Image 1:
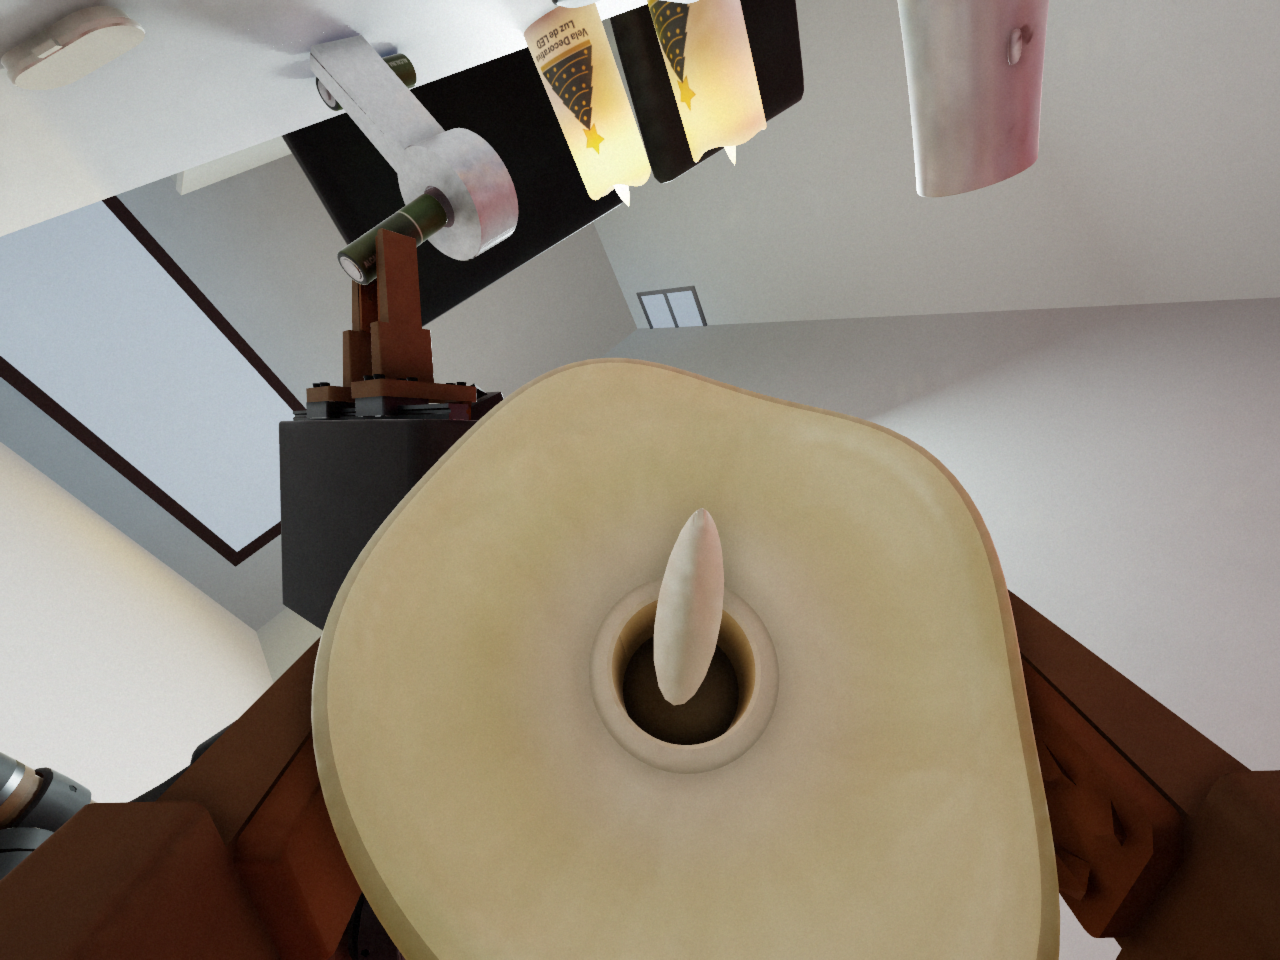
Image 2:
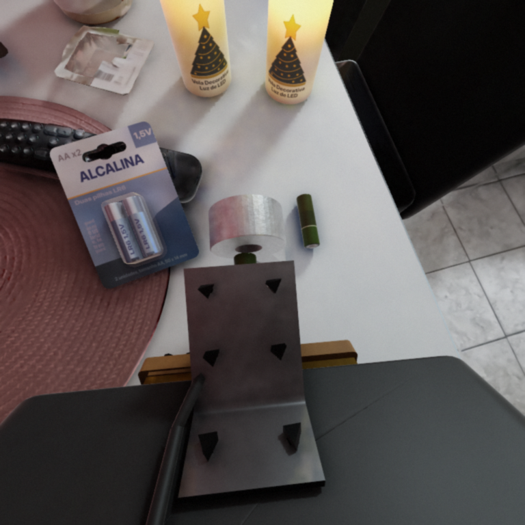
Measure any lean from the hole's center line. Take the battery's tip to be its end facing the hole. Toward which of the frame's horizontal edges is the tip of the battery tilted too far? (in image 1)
Toward the top edge
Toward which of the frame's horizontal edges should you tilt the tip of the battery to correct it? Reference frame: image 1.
Toward the bottom edge
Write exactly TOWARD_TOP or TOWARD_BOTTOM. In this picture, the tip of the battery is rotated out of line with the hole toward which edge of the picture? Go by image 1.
TOWARD_TOP
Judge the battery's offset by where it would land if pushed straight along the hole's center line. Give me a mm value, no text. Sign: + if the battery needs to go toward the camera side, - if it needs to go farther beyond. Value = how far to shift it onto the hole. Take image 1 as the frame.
-3
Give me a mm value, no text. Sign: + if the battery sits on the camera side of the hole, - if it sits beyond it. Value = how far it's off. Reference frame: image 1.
3
